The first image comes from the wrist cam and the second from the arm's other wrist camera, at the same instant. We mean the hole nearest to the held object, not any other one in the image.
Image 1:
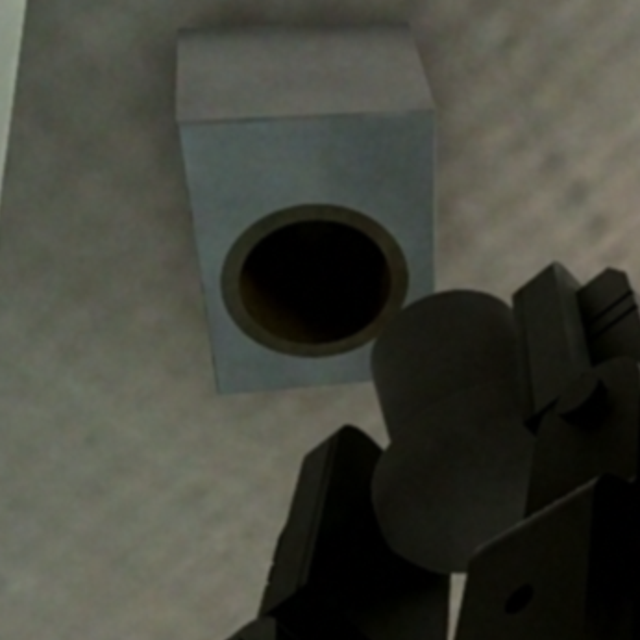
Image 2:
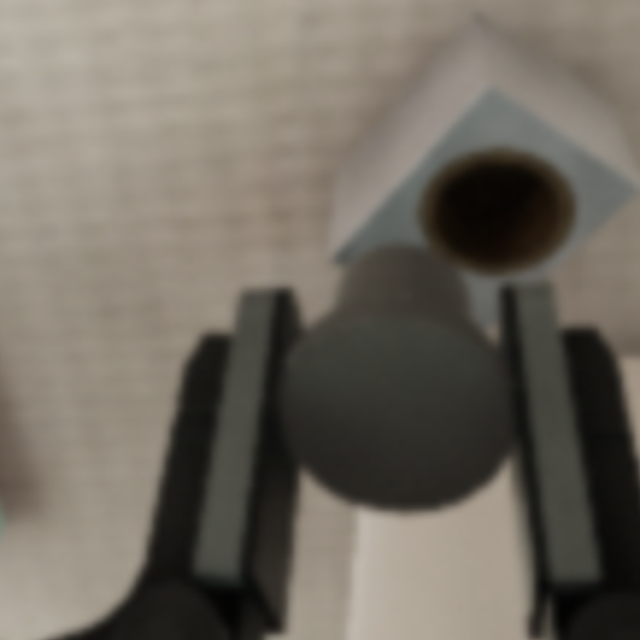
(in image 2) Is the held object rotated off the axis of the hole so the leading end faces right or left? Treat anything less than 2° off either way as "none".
none

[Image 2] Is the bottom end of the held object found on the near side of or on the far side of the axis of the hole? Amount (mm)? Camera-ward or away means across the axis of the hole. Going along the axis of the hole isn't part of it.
near side, 4.8 mm

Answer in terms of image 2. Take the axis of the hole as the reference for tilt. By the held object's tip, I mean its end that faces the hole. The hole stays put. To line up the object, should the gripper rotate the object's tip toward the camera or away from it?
Rotate the tip 9° toward the camera.

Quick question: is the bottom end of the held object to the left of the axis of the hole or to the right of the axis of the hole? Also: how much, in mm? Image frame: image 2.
left, 16.6 mm

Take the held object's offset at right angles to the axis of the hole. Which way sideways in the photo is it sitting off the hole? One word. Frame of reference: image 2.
left

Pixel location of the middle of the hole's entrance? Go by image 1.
(316, 284)

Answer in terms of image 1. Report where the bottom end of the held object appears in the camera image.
(444, 345)

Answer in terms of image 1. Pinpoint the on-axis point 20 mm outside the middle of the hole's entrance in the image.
(327, 365)

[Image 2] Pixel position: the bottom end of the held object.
(402, 299)

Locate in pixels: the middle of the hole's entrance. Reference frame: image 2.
(496, 214)

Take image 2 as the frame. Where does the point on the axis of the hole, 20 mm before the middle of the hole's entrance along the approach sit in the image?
(507, 288)

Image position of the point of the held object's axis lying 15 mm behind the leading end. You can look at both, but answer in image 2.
(399, 360)

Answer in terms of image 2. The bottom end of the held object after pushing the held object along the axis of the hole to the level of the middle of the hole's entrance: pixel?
(403, 198)

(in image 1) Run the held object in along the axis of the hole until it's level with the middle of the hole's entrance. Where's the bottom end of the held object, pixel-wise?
(417, 235)
